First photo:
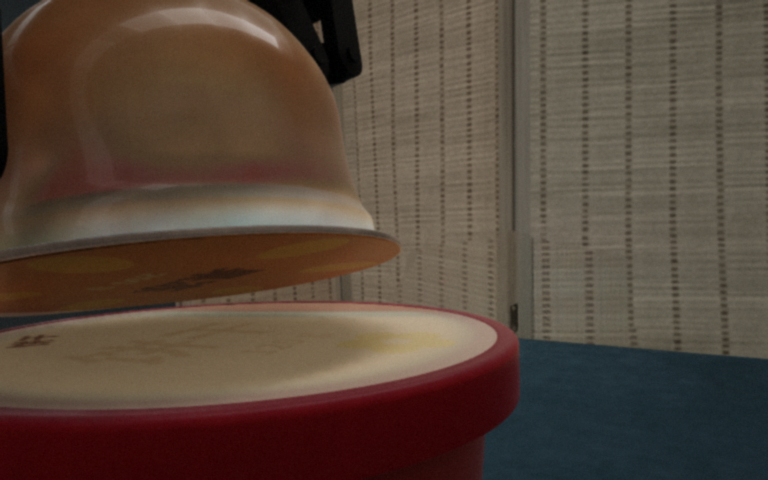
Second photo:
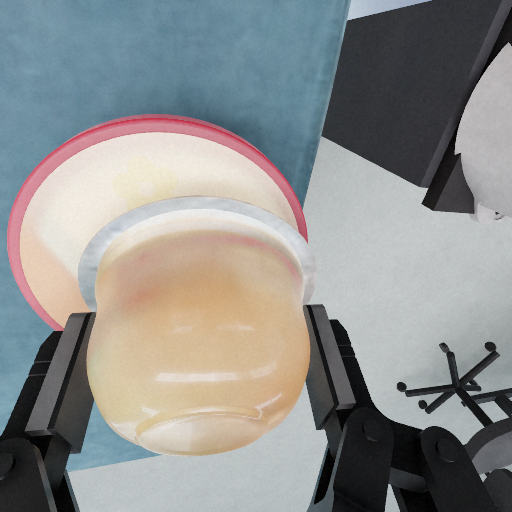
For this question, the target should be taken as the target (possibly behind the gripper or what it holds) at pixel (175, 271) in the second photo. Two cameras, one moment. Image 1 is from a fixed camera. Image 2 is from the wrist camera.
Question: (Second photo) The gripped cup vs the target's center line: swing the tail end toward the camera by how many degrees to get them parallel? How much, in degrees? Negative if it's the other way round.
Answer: 10.7
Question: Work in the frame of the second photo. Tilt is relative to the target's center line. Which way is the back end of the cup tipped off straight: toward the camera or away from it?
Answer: The back end is tipped away from the camera.
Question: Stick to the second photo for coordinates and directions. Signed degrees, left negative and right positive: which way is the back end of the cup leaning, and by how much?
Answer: -4.7°
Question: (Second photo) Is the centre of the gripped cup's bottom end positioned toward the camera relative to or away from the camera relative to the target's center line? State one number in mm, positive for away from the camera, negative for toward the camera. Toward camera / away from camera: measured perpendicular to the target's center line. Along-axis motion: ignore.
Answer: 6
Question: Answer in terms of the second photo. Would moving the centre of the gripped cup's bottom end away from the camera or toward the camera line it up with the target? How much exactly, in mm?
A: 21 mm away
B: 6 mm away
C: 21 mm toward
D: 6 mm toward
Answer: D
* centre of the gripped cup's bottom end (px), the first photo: (162, 285)
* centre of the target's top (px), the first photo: (231, 334)
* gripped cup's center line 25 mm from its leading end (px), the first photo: (152, 165)
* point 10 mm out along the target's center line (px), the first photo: (229, 287)
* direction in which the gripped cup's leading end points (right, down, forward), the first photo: [0.14, 0.98, -0.15]
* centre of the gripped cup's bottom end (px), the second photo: (206, 297)
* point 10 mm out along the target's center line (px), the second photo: (175, 285)
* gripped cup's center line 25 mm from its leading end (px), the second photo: (206, 351)
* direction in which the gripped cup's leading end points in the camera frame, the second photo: [-0.11, -0.68, 0.73]
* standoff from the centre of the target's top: 11 mm
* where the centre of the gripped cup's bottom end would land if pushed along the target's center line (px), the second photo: (204, 280)
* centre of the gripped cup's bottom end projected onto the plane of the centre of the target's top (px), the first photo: (164, 341)
